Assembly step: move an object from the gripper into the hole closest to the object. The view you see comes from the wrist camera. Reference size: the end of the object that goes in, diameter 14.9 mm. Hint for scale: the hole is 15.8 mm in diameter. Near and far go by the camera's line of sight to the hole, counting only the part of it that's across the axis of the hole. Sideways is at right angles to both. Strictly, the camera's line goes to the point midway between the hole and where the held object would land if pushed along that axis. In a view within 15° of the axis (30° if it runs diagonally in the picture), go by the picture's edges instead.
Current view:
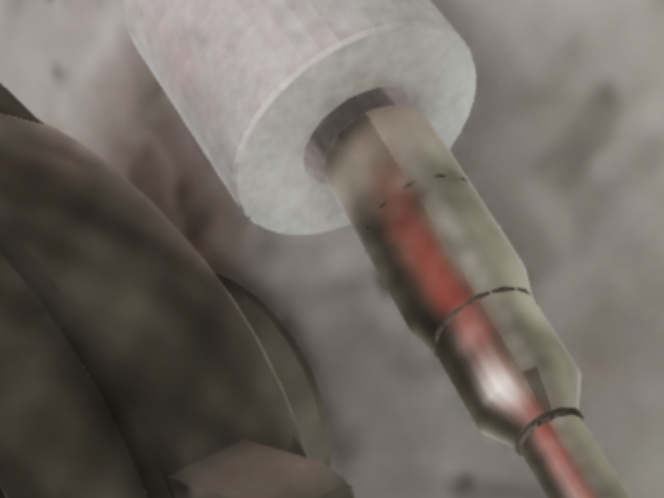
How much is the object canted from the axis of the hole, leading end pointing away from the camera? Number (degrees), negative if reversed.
7
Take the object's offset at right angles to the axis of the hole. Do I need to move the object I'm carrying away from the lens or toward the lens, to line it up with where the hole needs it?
I need to move it toward the lens.
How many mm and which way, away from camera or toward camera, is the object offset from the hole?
1.8 mm away from the camera.
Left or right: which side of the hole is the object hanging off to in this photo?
right
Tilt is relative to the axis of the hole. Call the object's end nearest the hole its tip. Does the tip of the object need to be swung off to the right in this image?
No.
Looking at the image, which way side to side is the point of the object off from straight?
Right
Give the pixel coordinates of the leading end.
[376, 148]
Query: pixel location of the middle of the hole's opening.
[360, 137]
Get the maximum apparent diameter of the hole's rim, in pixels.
128 px
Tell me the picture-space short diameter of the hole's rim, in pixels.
74 px
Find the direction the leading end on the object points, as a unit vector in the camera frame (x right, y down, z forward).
[-0.41, -0.72, 0.56]
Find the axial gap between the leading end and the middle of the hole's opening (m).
0.0016 m
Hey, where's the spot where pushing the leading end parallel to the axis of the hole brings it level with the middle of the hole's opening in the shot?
[370, 140]
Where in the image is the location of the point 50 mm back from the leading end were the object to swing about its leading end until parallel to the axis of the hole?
[611, 466]
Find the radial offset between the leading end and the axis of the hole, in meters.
0.0020 m
